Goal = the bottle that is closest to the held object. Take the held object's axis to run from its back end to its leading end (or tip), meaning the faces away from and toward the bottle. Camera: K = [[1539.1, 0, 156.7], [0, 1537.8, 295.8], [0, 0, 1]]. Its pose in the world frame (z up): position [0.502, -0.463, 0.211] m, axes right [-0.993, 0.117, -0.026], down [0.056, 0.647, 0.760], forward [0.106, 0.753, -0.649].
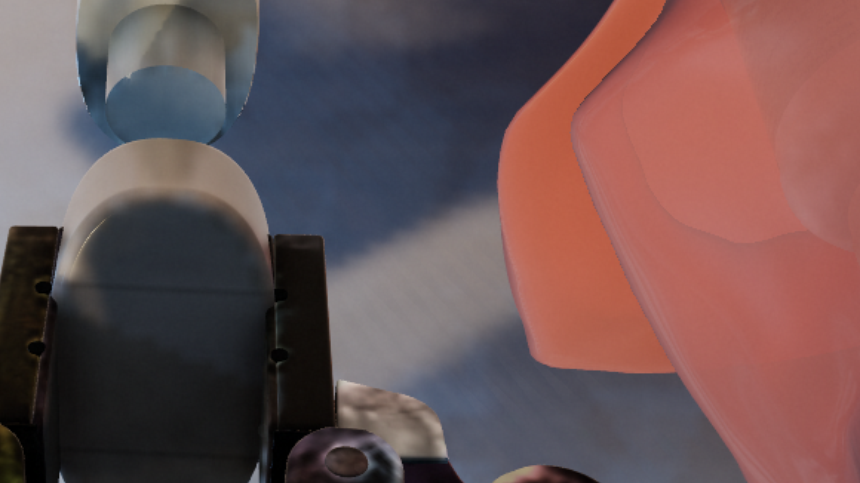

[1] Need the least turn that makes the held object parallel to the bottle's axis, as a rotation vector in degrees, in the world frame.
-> [-27, 3, 0]
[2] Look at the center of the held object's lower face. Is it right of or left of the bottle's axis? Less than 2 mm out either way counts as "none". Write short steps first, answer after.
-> Leading end at (162, 306), bottle at (165, 111)
Gap along the axis ≈ 40.9 mm
Pushed straight on, it lands at (168, 94)
Its miss has a component of 2.8 px right
Scale that way ≈ 6.75 px/mm
Offset = 2.8 / 6.75 = 0.4 mm
Answer: none
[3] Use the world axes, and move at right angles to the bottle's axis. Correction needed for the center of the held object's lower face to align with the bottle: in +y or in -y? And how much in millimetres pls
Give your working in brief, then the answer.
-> Move right ≈ -0.4 mm, along [-0.99, 0.14, 0.00]
Move away from the camera ≈ 3.5 mm, along [0.14, 0.99, 0.00]
y: -0.4 × 0.14 + 3.5 × 0.99 = 3.4 mm
Answer: +y, 3.4 mm
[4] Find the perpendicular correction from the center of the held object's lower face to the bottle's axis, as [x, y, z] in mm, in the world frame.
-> [0.9, 3.4, 0.0]
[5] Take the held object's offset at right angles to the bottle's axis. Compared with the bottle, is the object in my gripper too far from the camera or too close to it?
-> It's too close to the camera.
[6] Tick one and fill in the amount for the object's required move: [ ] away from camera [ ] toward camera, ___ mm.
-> Away from camera, 3.5 mm
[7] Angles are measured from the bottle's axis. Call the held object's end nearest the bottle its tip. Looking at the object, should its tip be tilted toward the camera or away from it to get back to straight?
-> toward
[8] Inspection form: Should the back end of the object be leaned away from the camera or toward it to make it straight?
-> The back end should be leaned 27° away from the camera.
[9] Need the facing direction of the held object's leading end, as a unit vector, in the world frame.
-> [0.06, 0.46, -0.89]
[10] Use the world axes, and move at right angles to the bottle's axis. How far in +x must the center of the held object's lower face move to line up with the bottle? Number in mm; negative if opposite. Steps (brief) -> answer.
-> Move right ≈ -0.4 mm, along [-0.99, 0.14, 0.00]
Move away from the camera ≈ 3.5 mm, along [0.14, 0.99, 0.00]
x: -0.4 × -0.99 + 3.5 × 0.14 = 0.9 mm
Answer: 0.9
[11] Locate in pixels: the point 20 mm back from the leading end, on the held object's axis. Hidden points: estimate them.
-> (159, 371)
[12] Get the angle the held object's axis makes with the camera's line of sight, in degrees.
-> 23 degrees
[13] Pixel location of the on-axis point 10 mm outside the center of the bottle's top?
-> (163, 158)
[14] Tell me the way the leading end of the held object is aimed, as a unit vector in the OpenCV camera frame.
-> [0.02, -0.38, 0.93]
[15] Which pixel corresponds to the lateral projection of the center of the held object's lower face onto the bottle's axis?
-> (158, 323)
